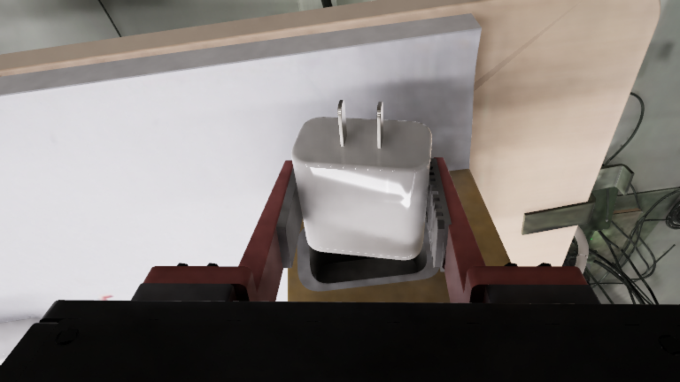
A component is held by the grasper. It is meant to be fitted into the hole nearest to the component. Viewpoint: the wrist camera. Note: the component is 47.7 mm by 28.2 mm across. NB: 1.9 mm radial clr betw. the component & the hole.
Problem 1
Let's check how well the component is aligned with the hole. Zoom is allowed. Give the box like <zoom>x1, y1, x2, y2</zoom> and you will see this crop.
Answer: <zoom>200, 42, 540, 382</zoom>
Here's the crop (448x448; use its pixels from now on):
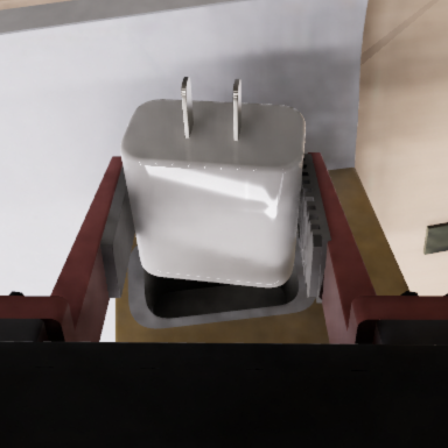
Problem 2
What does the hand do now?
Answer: Twist the component 15 deg counterclockwise, as seen from its rear end. Shift the component 0.35 cm away from the camera. Then slide it straight in.
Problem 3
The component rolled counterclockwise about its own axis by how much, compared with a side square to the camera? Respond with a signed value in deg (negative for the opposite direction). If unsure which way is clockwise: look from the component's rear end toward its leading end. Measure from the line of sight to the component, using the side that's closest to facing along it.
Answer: -10
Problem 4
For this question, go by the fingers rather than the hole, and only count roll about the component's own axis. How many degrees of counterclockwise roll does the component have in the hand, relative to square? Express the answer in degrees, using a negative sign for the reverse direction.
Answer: -8
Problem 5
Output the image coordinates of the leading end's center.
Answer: (218, 251)
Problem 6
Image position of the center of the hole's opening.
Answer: (219, 273)
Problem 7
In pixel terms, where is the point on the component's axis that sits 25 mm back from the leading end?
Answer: (216, 194)
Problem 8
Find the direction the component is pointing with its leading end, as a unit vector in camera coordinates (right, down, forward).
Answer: [0.07, 0.72, 0.69]
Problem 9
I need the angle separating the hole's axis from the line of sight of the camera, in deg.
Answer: 38
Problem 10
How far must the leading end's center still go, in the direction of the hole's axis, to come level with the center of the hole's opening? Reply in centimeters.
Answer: 1.55 cm
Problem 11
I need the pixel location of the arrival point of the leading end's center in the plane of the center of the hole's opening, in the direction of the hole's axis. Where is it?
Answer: (220, 281)
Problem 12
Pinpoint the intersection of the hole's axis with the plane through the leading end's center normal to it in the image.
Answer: (217, 243)
